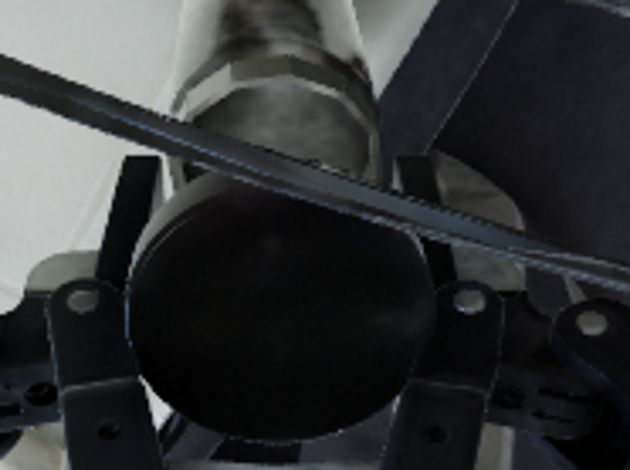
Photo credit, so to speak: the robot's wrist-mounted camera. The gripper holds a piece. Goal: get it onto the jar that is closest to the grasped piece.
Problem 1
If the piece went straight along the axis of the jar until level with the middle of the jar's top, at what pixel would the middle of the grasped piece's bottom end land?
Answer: (273, 169)
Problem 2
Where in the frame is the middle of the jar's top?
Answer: (275, 169)
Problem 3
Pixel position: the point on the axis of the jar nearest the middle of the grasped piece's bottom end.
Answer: (281, 288)
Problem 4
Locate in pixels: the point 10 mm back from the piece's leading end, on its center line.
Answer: (280, 324)
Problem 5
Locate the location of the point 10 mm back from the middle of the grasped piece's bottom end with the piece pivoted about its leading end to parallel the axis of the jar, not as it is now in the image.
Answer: (280, 333)
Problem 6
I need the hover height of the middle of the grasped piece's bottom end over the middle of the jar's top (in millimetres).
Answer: 33
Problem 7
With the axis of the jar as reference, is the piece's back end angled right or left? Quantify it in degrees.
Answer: 0°
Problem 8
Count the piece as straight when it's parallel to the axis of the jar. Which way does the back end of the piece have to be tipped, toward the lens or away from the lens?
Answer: Away from the lens
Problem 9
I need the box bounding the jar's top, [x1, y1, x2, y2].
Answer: [168, 76, 382, 252]
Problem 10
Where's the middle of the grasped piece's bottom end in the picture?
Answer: (278, 289)
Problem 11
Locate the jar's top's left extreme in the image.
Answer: (167, 173)
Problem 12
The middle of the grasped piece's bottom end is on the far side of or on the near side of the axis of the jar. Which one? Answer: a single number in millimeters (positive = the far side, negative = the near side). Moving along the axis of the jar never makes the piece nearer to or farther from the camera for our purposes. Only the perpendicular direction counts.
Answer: 0
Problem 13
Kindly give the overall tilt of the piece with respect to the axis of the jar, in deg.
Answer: 10
